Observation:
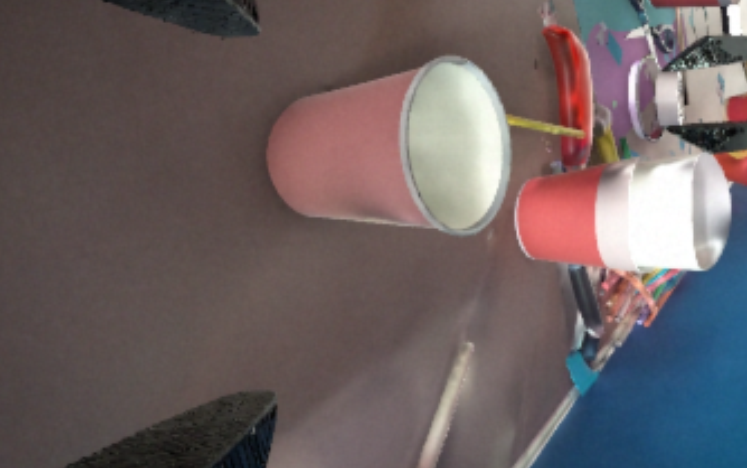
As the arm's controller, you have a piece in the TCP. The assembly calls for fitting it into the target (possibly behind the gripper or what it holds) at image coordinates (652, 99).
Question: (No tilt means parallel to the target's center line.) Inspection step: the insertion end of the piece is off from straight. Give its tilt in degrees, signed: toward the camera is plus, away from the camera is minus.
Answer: 11°
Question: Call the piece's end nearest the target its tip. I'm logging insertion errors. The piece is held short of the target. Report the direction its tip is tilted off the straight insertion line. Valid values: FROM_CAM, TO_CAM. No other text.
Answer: TO_CAM
